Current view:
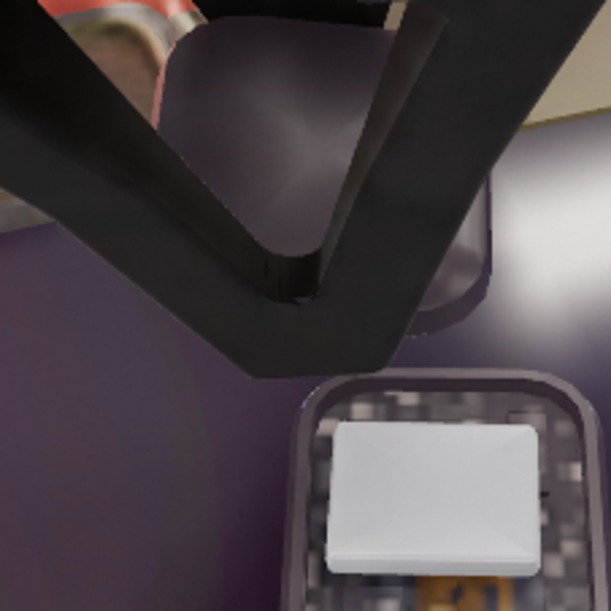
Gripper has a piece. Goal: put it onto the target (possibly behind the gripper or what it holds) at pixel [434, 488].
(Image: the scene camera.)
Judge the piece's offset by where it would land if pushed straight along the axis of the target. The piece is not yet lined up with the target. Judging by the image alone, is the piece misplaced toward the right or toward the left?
Toward the left
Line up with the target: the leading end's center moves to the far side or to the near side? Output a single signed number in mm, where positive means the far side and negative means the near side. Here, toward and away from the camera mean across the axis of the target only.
-16.4
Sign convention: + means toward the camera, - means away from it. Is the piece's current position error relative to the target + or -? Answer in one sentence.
The error is -.
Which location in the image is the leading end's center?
[319, 177]
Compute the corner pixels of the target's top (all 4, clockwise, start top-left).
[333, 415], [539, 420], [542, 565], [324, 560]
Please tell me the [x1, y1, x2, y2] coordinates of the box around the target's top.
[324, 415, 542, 565]
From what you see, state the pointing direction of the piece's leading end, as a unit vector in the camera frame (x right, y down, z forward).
[-0.13, 0.59, 0.80]
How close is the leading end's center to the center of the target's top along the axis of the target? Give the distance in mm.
33.6 mm
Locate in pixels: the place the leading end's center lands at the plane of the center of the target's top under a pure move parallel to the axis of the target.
[330, 378]
